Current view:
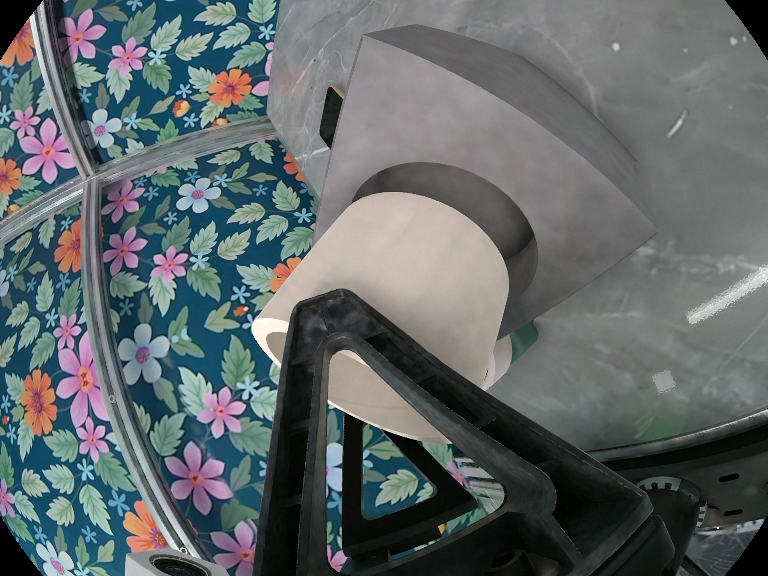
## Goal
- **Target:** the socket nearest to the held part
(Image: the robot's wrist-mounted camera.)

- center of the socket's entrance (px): (437, 251)
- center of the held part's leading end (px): (416, 272)
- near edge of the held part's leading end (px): (444, 203)
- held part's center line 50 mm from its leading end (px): (362, 373)
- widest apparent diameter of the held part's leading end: 186 px
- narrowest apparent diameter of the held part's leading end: 120 px
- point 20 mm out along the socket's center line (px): (422, 287)
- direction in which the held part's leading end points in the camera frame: [0.43, -0.72, 0.55]
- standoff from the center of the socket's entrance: 0.0073 m
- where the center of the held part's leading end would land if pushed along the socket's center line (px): (421, 261)

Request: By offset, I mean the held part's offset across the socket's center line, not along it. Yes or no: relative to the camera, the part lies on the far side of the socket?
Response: Yes

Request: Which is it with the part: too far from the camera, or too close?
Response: Too far from the camera, 9.8 mm.

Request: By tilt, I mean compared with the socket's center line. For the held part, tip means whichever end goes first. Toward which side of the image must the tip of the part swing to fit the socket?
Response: Left

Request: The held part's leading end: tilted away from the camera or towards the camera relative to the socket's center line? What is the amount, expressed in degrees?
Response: 0°
